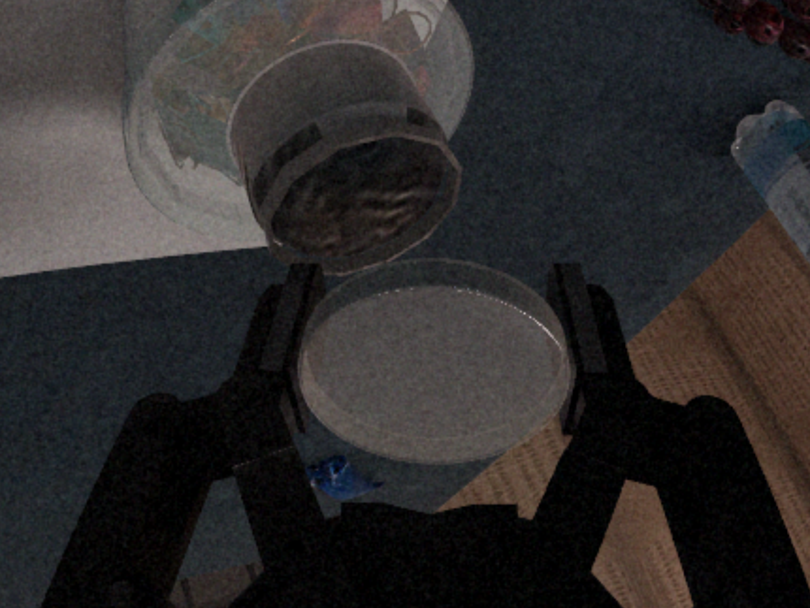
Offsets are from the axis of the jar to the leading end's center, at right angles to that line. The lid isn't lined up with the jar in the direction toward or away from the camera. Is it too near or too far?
Too far

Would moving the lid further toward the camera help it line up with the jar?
Yes

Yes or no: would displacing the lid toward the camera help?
Yes

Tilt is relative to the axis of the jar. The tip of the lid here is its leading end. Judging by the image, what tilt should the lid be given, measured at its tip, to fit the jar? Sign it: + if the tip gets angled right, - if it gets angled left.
-19°

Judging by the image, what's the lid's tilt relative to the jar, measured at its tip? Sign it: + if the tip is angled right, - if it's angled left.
19°

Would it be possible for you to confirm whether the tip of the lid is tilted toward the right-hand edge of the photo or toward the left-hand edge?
It is tilted toward the right-hand edge.

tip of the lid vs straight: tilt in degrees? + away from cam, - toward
+22°
